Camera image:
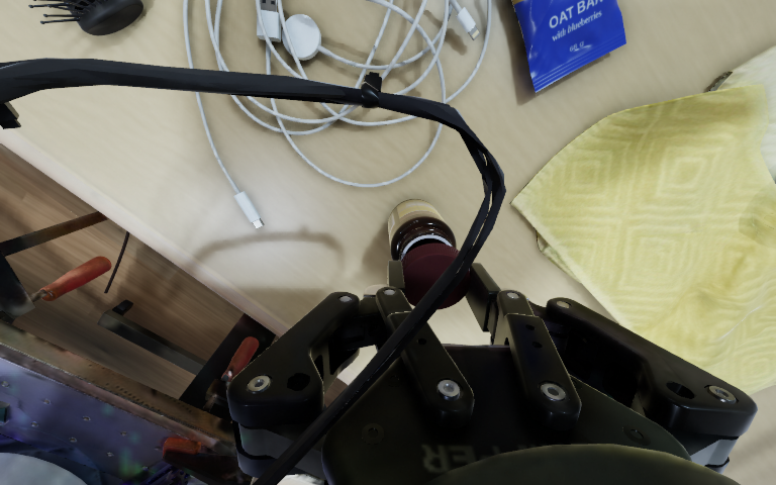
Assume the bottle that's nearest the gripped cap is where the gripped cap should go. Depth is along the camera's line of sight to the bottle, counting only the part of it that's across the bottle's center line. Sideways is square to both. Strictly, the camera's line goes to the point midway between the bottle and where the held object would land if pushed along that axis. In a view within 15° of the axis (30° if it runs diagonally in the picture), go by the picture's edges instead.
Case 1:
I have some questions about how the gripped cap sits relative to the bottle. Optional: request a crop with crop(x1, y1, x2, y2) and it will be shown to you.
crop(350, 200, 480, 330)
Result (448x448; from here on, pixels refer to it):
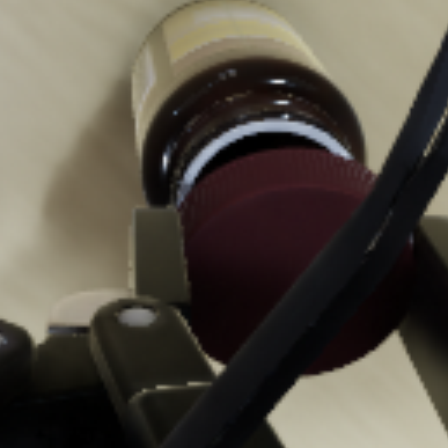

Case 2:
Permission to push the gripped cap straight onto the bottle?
No. Tilt the gripped cap's rear end 6 deg right and 10 deg to the near side, pivoting on its leading end. Then push it straight on.
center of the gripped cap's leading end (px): (284, 249)
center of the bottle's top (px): (271, 211)
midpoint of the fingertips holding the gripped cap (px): (283, 261)
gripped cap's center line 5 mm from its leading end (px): (288, 267)
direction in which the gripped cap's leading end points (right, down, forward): [0.00, -0.53, 0.85]
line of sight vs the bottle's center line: 26 deg
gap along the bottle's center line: 15 mm
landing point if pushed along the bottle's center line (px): (270, 212)
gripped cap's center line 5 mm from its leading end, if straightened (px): (290, 262)
